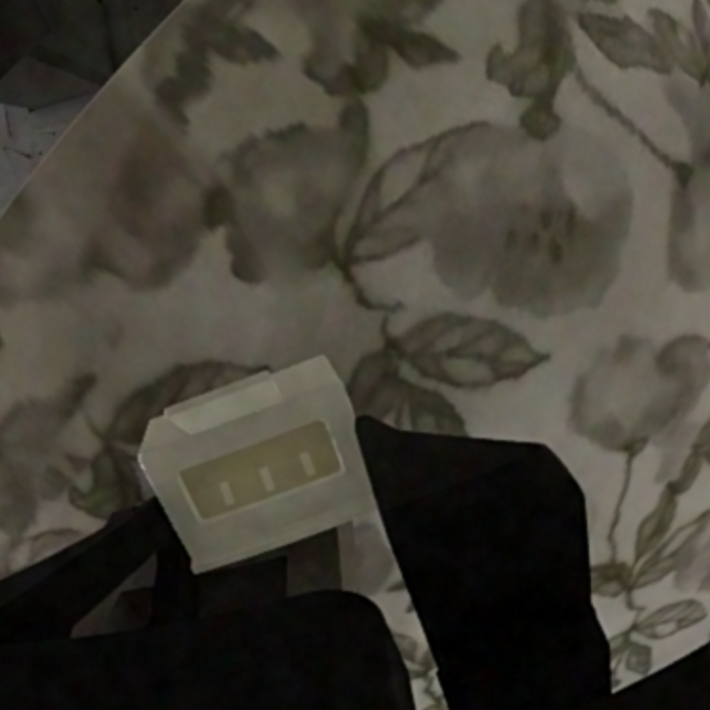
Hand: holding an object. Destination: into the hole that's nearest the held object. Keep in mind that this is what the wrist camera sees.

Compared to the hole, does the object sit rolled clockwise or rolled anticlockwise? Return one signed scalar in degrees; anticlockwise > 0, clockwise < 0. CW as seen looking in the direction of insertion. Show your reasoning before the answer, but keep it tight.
Across its leading end, its midline runs from [196, 548] to [375, 483]
Matched to the hole, that would run from [197, 540] to [377, 490]
So it's rolled about 8° anticlockwise
So: 8
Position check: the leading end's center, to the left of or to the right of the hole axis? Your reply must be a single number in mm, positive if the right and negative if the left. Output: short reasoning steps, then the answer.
Leading end at [284, 518], hole at [190, 610]
Gap along the axis ≈ 12.6 mm
Pushed straight in, it lands at [301, 554]
Its miss has a component of 125.3 px to the right
Scale that way ≈ 3.86 px/mm
Offset = 125.3 / 3.86 = 32.5 mm
So: 32.5
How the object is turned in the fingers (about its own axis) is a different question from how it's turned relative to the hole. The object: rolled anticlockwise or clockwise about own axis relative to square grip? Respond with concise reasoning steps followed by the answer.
Across its leading end, its midline runs from [196, 548] to [375, 483]
Square in the fingers, that would run from [197, 540] to [377, 489]
So it's rolled about 8° anticlockwise
So: Anticlockwise
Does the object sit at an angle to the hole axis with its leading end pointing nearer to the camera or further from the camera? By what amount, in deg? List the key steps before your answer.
Leading end at [284, 518]
30 mm back along its center line: [240, 416]
If it were straight, that would be at [239, 417]
The difference has a component of 0.0 px nearer to the camera
At about 1.58 px/mm, that's 0.0 / 1.58 = 0.0 mm
Its tail end leans asin(0.0 / 30) = 0° that way
So: 0°
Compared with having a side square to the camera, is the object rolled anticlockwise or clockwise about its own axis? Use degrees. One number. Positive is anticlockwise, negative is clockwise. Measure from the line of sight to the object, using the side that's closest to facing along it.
-7
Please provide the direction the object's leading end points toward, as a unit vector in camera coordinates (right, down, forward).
[0.35, 0.92, 0.19]
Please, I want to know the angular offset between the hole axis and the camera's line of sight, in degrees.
55°
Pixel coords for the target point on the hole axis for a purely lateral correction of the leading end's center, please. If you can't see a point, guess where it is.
[168, 575]
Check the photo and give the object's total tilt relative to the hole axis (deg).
1°
